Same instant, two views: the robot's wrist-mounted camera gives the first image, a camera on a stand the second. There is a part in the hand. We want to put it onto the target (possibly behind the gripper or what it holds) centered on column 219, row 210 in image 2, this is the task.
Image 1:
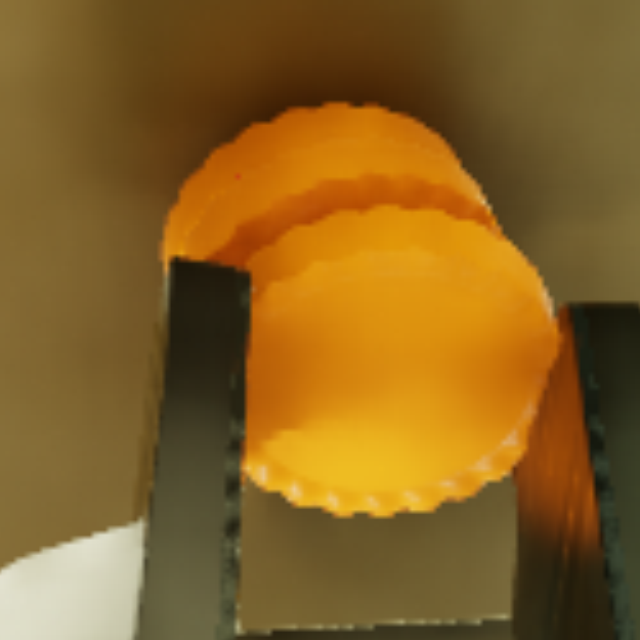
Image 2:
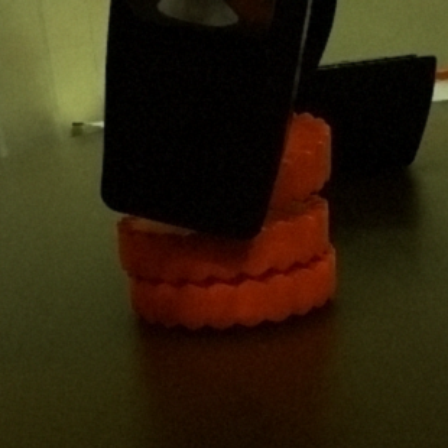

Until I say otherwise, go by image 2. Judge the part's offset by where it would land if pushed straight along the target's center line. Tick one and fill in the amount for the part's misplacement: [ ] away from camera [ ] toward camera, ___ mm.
Away from camera, 1.8 mm
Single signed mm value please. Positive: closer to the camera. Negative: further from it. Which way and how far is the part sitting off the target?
-1.8
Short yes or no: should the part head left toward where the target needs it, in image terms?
Yes
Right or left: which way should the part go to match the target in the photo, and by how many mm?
Left, 0.6 mm
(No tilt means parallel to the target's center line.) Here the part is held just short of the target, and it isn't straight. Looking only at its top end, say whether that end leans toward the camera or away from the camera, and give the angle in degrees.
Toward the camera, 10°
